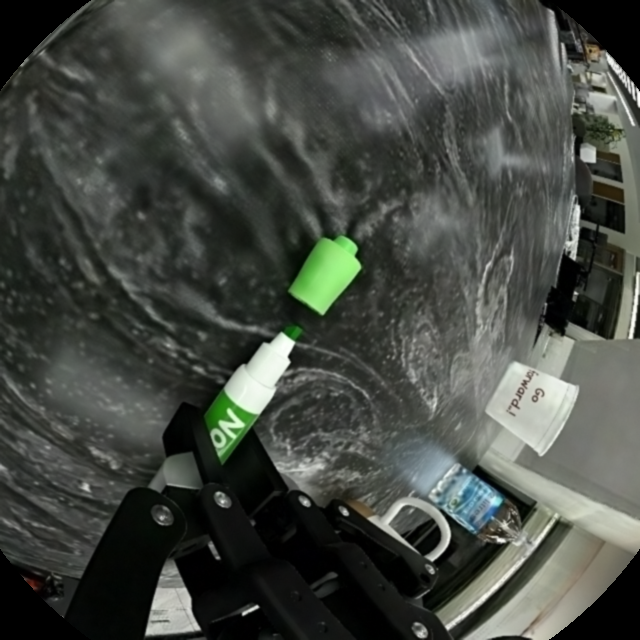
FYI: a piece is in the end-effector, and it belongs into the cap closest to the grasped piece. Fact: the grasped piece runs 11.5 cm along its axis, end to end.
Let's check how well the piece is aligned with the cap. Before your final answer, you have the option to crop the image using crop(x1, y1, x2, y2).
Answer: crop(230, 270, 380, 420)
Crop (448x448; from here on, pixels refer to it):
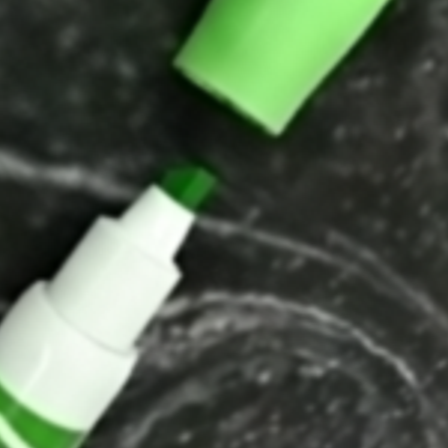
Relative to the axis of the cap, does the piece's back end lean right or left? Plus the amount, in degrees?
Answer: left, 2°
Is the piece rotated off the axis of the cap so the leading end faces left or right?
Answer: right
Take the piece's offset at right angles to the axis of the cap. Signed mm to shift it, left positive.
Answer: 2.6 mm
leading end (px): [203, 169]
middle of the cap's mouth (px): [224, 100]
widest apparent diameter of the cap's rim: 105 px
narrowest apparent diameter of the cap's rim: 5 px
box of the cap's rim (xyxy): [181, 70, 267, 130]
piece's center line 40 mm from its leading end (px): [16, 425]
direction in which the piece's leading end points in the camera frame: [0.59, -0.80, 0.06]
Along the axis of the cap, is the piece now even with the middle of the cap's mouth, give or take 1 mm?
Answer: no
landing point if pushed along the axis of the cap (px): [242, 112]
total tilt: 2°
